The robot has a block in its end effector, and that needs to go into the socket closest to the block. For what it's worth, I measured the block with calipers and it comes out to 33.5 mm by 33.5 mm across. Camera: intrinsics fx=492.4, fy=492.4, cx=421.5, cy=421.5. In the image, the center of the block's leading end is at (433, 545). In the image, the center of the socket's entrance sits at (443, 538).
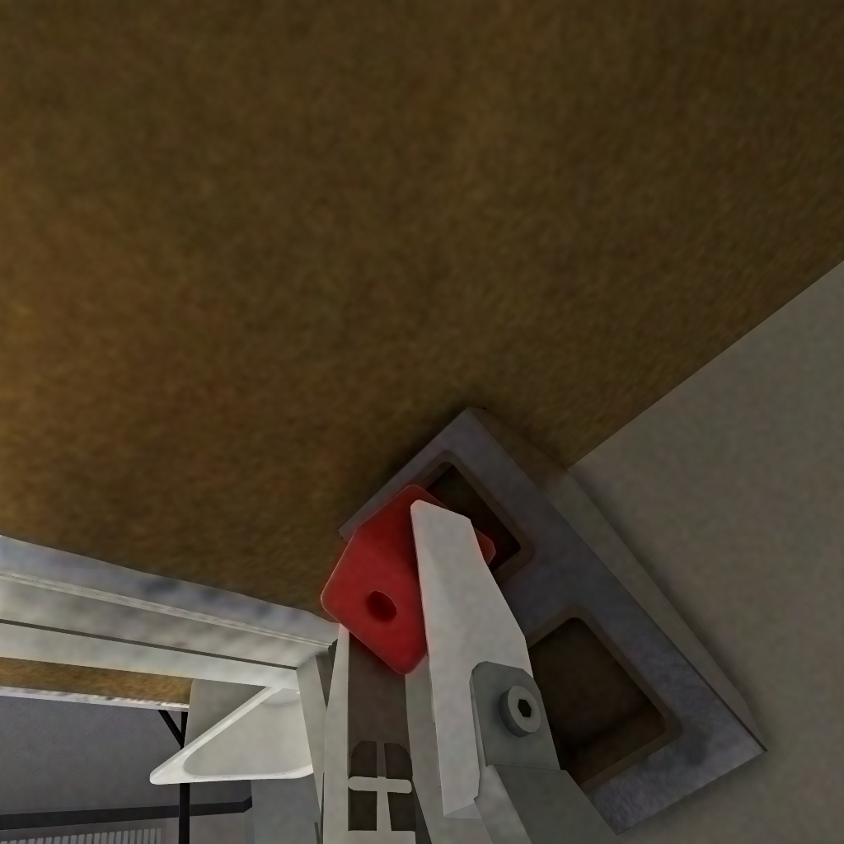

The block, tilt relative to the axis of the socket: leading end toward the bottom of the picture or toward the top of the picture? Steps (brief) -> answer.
Leading end at (433, 545)
30 mm back along its center line: (387, 600)
If it were straight, that would be at (394, 570)
The difference has a component of 32.3 px toward the bottom of the picture
At about 3.75 px/mm, that's 32.3 / 3.75 = 8.6 mm
Its back end leans asin(8.6 / 30) = 17° that way, so its leading end points toward the top of the picture
Answer: up
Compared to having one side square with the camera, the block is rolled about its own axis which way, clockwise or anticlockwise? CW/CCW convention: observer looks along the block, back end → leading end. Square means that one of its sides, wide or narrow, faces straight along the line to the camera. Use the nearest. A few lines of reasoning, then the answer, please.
Across its leading end, its midline runs from (393, 514) to (474, 578)
Square to the camera, that would run from (395, 511) to (472, 581)
So it's rolled about 5° anticlockwise
Answer: anticlockwise
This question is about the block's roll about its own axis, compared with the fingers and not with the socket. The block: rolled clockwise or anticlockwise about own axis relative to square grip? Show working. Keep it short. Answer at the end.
Across its leading end, its midline runs from (393, 514) to (474, 578)
Square in the fingers, that would run from (397, 508) to (469, 583)
So it's rolled about 11° anticlockwise
Answer: anticlockwise
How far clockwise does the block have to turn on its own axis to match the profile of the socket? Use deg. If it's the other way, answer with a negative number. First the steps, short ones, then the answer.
Across its leading end, its midline runs from (393, 514) to (474, 578)
Matched to the socket, that would run from (398, 508) to (468, 584)
So it's rolled about 12° anticlockwise
Answer: 12
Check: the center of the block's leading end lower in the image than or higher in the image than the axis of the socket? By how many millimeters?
lower, 0.1 mm
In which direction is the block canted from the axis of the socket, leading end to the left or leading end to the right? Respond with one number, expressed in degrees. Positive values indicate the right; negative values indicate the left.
5
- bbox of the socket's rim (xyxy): [370, 457, 525, 620]
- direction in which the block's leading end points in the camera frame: [0.44, -0.27, 0.86]
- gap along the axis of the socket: 10.1 mm
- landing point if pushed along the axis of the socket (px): (443, 539)
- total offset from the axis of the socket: 0.2 mm
